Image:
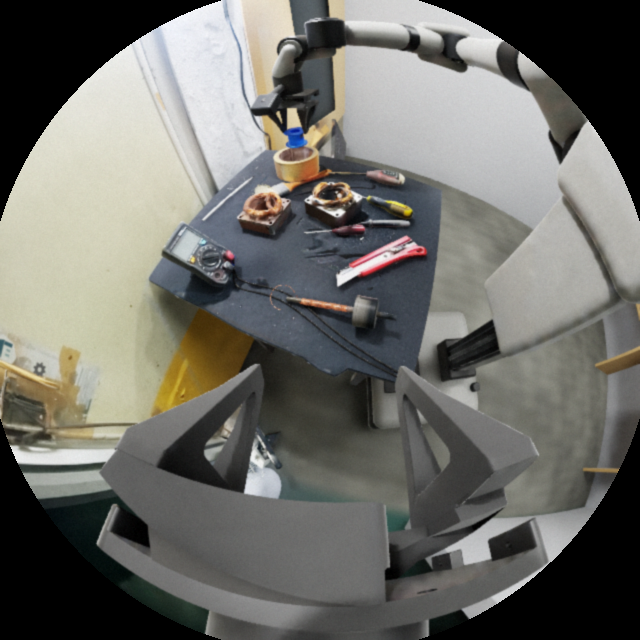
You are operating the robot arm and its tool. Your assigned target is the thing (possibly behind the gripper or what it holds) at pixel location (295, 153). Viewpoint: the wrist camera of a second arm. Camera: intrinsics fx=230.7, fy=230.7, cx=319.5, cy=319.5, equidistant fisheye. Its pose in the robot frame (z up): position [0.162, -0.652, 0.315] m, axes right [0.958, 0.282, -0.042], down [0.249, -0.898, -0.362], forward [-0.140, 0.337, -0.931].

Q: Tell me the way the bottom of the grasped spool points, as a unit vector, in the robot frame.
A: [0.01, 0.01, -1.00]

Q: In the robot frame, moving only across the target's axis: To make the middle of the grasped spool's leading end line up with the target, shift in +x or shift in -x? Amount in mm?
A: Unclear from this view: somewhere between 13.0 mm -x and 2.0 mm -x. A closer look or another angle would help.

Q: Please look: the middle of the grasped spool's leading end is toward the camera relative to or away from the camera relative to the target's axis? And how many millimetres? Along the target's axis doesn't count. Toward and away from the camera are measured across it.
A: Unclear from this view: probably between 16.0 mm toward and 8.0 mm away. A closer look or another angle would help.

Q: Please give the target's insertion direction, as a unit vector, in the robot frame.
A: [0.00, 0.00, -1.00]

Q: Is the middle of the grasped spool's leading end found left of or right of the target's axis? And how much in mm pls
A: Unclear from this view: probably between 2.0 mm right and 12.0 mm right. A closer look or another angle would help.

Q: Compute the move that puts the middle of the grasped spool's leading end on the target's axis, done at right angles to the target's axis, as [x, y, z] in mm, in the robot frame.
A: [-4.6, -3.0, 0.0]

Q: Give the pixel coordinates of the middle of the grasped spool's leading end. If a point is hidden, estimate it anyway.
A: [296, 143]

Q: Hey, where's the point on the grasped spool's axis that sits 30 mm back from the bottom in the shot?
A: [295, 132]

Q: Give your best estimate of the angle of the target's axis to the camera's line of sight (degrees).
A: 63.1°

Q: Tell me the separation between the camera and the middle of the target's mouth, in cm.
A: 58.5 cm

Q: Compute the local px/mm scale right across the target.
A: 0.4

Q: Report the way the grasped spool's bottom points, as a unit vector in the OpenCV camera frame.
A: [0.06, 0.36, 0.93]

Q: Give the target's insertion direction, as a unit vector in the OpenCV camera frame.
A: [0.04, 0.36, 0.93]

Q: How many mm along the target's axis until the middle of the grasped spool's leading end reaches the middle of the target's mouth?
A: Unclear at this size: roughly 0 to 35 mm. A closer look would help.

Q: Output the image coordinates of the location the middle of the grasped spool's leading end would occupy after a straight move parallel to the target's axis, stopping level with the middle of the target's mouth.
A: [297, 153]
